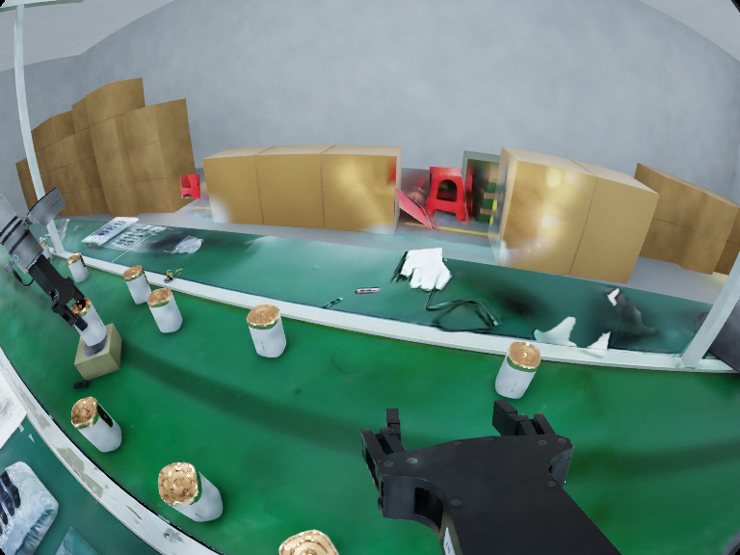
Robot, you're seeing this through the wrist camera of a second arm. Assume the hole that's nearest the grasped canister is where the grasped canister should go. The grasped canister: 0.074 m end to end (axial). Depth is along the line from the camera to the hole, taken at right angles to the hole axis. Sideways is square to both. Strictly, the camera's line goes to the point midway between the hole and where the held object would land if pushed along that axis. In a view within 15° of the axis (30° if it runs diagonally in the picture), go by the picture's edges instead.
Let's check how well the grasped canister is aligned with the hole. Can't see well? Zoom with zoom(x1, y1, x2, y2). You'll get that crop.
zoom(40, 270, 140, 370)
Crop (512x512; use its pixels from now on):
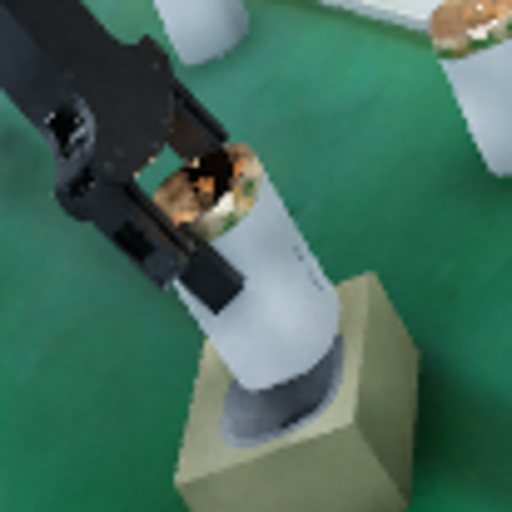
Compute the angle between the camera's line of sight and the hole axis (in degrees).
60
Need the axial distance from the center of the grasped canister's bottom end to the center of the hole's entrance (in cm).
0.18
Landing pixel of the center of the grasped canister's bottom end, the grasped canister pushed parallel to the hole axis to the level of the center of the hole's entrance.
x=293, y=346
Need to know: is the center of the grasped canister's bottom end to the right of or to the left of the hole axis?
right
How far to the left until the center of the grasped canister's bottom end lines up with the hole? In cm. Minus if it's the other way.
+1.28
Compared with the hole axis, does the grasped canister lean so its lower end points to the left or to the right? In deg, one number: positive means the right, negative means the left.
+2
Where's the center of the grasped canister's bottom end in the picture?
x=291, y=343
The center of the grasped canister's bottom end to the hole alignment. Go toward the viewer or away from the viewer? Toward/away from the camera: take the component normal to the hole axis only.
toward
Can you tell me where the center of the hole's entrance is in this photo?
x=282, y=387
